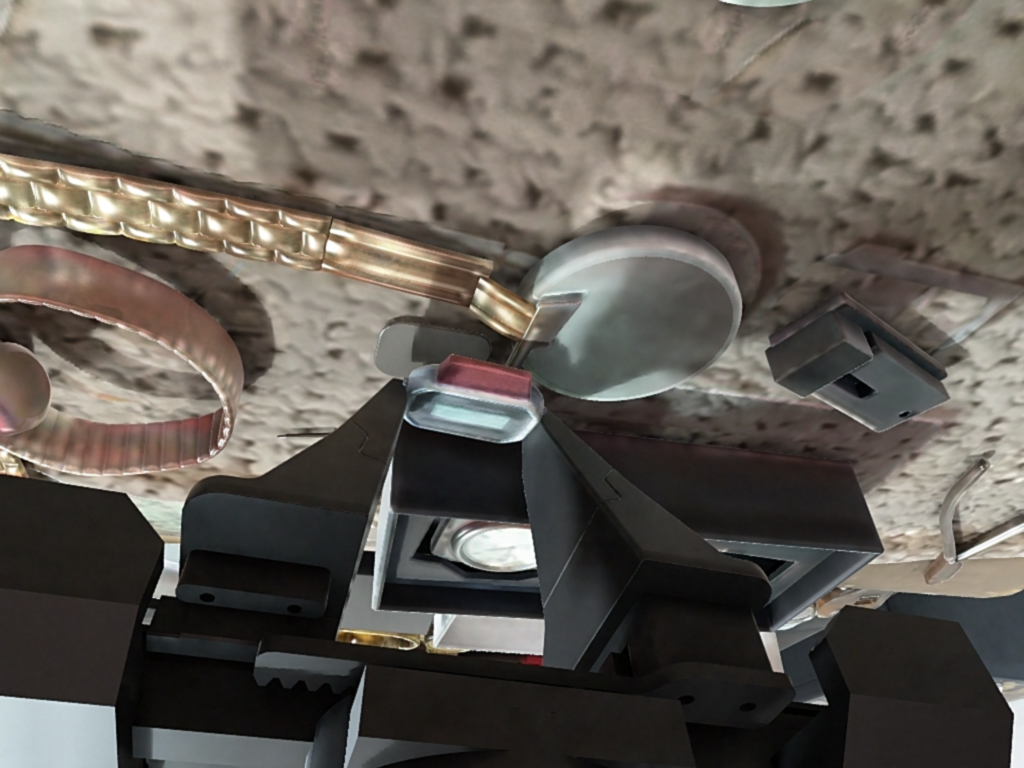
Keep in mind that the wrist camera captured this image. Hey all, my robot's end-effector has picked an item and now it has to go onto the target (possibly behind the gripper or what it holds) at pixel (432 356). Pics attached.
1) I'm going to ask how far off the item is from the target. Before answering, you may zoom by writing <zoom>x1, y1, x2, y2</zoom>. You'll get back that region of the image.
<zoom>330, 240, 640, 550</zoom>
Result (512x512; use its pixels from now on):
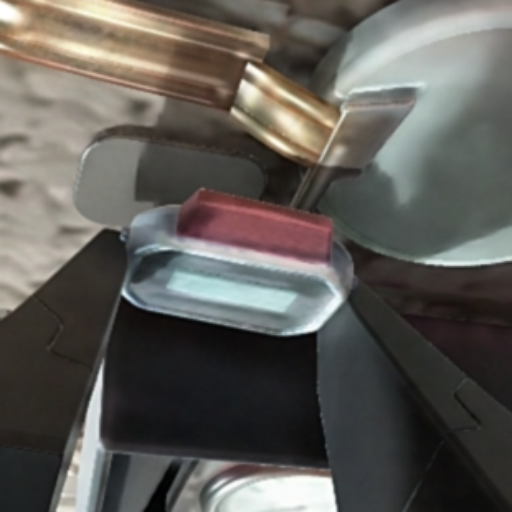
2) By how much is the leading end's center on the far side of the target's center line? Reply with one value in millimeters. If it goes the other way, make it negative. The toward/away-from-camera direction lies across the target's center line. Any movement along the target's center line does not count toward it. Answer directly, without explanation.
2.4
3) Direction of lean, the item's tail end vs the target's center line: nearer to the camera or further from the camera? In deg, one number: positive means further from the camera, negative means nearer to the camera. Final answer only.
12
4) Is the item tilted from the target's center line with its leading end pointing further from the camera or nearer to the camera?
Nearer
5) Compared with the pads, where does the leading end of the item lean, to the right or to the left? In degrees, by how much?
0°
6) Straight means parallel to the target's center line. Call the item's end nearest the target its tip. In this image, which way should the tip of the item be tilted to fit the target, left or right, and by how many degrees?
Left, 7 degrees
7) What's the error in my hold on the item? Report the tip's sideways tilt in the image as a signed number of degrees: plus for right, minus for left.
7°
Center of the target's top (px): [169, 192]
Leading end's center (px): [236, 251]
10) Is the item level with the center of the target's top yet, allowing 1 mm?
No
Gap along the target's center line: 10.2 mm
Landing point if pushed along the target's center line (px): [235, 202]
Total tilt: 14°
